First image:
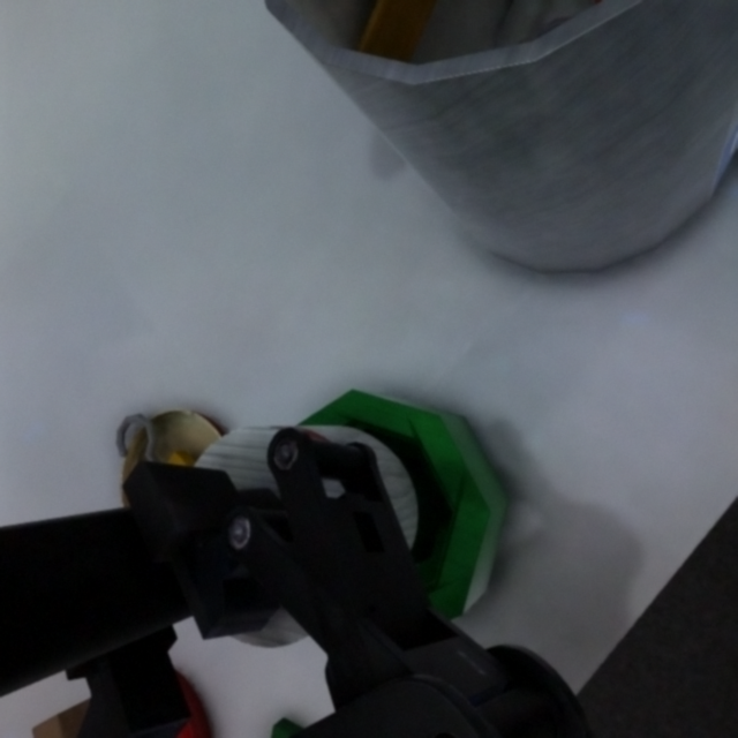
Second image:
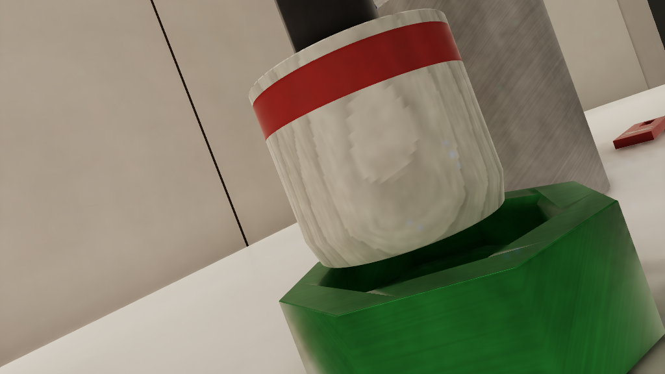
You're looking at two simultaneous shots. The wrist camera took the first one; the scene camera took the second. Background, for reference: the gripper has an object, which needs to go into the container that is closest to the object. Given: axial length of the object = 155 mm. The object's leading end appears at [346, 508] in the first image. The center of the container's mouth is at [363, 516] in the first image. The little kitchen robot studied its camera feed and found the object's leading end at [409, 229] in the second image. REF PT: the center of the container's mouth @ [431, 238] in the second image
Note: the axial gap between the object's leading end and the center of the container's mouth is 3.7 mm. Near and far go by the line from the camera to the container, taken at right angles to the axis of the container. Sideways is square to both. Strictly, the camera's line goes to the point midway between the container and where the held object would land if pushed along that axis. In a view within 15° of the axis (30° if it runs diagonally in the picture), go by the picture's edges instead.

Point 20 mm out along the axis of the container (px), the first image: [331, 526]
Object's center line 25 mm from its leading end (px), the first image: [303, 520]
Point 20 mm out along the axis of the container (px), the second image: [403, 164]
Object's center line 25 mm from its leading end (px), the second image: [374, 138]
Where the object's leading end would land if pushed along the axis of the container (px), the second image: [414, 242]
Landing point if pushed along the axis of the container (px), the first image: [352, 507]
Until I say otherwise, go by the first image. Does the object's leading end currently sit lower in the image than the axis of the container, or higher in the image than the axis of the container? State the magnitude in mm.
4 mm higher
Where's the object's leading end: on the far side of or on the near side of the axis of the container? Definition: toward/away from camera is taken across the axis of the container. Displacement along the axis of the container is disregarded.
Far side
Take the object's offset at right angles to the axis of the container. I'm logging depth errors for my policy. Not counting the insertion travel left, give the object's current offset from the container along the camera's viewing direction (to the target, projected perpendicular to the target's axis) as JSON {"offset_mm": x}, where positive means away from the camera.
{"offset_mm": 3}
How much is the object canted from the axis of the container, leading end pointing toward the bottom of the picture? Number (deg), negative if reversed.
0
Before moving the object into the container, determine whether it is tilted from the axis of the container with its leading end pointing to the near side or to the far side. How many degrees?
0°
